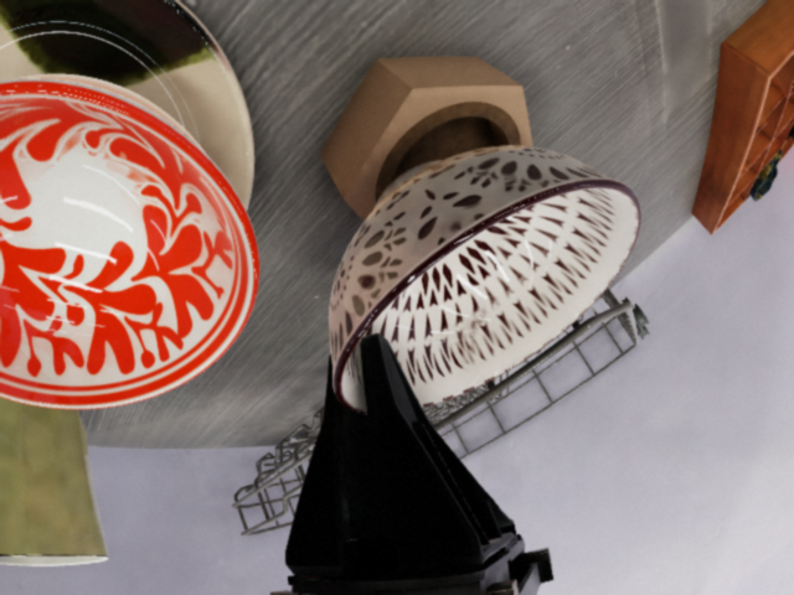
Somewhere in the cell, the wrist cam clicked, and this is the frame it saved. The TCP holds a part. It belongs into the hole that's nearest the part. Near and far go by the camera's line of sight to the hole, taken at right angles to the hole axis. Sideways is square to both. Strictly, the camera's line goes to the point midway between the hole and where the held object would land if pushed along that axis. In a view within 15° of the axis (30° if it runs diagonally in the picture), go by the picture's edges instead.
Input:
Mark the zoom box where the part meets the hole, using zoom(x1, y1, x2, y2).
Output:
zoom(240, 90, 550, 400)
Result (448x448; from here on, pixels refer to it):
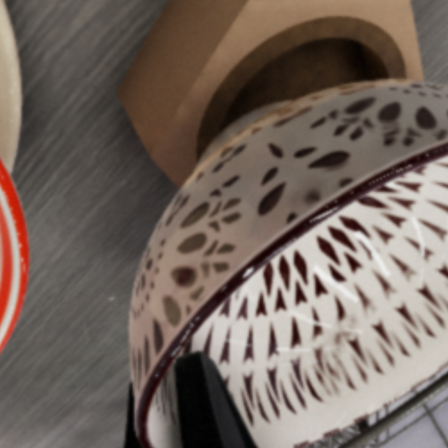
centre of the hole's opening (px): (309, 124)
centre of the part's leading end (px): (267, 170)
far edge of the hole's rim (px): (341, 170)
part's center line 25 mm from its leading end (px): (311, 231)
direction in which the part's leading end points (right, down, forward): [-0.40, -0.76, 0.52]
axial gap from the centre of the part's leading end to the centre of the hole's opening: 1.6 mm
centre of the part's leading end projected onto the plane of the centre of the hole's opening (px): (265, 166)
